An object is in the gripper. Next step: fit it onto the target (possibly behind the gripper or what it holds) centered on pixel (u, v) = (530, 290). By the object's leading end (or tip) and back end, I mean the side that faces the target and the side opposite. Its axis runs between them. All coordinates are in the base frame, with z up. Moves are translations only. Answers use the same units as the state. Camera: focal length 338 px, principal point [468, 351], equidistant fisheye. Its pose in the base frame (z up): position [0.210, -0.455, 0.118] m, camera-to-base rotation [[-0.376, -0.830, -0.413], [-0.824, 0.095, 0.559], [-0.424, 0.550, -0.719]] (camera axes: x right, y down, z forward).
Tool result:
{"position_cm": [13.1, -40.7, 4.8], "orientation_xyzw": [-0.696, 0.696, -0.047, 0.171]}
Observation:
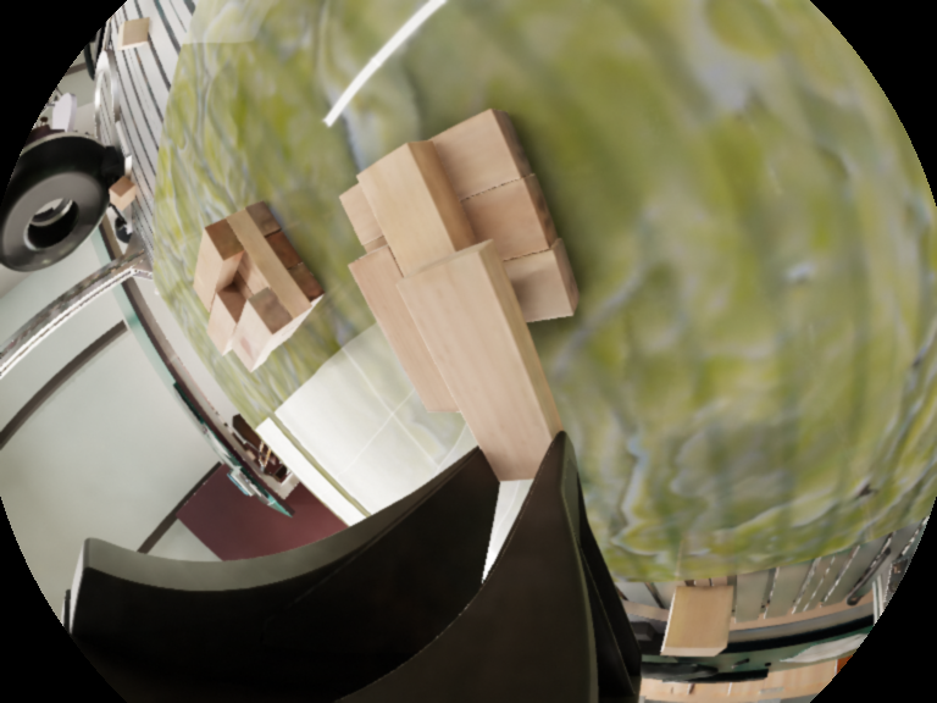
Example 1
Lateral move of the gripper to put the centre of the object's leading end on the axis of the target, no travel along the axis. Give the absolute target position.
[14.4, -41.3, 4.8]

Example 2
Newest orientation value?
[-0.696, 0.696, -0.047, 0.171]
